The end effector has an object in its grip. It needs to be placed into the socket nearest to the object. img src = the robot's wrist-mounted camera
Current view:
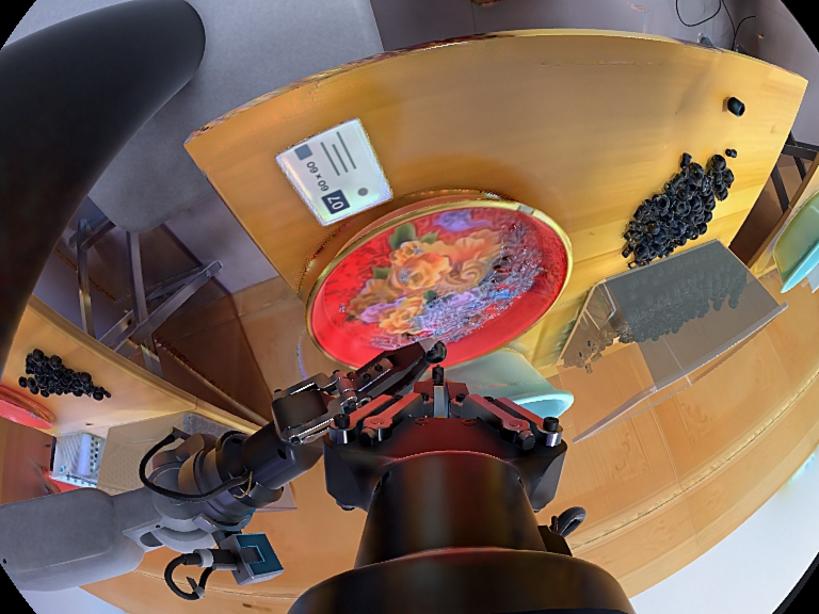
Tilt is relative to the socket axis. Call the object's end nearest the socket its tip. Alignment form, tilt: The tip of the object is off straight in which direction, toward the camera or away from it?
The tip is off straight by 14° toward the camera.
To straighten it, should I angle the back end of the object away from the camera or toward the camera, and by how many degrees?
Toward the camera, 14 degrees
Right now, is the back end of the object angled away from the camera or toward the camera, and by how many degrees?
Away from the camera, 14 degrees
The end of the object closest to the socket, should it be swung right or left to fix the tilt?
It should be swung left.
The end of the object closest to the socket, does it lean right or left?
It leans right.
